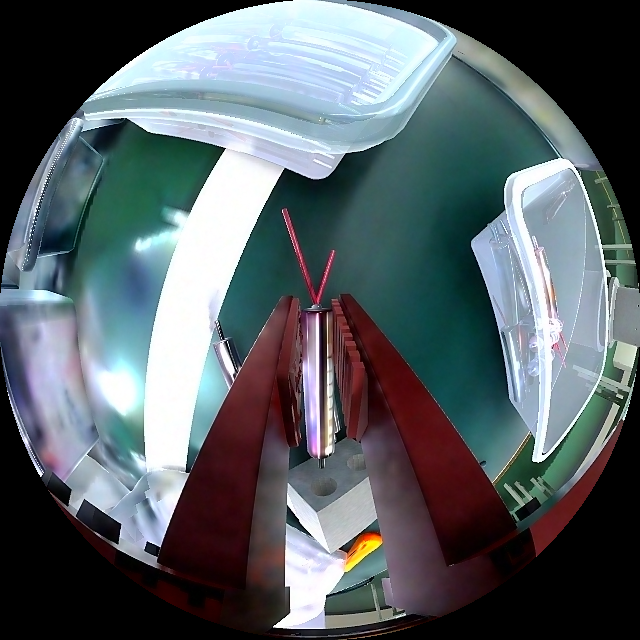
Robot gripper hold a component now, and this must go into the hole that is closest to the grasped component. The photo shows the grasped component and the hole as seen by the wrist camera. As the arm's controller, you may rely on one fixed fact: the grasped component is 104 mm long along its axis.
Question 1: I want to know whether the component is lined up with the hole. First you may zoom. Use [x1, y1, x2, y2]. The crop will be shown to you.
[260, 400, 390, 530]
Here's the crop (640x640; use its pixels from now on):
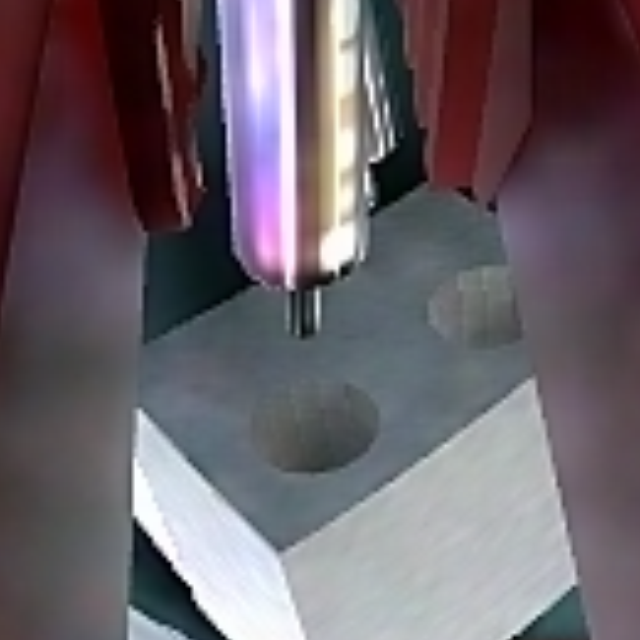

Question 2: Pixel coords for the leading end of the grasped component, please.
(303, 329)

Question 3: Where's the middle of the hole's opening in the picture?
(314, 425)

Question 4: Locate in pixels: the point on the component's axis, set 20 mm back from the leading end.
(296, 167)

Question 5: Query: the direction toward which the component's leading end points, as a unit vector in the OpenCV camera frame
[0.03, 0.99, 0.14]

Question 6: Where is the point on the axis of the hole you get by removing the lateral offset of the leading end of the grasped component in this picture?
(297, 349)

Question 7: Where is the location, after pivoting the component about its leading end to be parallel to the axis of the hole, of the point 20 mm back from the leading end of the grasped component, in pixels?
(271, 172)

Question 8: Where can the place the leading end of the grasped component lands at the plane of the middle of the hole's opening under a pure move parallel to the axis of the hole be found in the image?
(319, 406)

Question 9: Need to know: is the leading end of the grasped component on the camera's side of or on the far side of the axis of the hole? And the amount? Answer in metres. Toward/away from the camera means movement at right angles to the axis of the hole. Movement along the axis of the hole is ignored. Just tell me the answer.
0.0024 m to the far side

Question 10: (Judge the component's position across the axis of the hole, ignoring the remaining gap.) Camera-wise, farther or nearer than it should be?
Farther

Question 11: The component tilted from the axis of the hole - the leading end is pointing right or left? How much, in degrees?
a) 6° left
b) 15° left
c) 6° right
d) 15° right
a

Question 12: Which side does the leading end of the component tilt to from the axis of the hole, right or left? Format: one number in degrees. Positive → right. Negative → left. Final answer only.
-6

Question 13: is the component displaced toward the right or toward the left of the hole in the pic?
toward the right

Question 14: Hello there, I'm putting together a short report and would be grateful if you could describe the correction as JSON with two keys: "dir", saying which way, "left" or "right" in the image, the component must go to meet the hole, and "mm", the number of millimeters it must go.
{"dir": "left", "mm": 0.8}

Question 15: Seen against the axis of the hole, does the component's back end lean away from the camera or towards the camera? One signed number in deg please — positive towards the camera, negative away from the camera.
0

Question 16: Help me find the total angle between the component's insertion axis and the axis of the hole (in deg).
6
